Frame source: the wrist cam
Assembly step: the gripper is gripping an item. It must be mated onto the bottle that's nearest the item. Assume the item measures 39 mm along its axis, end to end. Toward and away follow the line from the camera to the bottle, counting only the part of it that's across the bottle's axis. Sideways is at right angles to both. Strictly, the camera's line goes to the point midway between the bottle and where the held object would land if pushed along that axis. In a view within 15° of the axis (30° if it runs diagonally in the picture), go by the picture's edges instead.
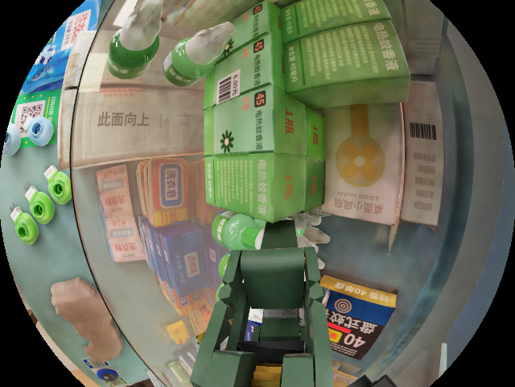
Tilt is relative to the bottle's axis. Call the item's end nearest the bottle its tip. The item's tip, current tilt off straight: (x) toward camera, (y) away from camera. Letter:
y
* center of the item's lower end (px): (267, 239)
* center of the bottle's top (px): (260, 241)
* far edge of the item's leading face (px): (276, 243)
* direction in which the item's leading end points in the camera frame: [-0.58, -0.18, 0.79]
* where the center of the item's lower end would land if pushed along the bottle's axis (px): (261, 237)
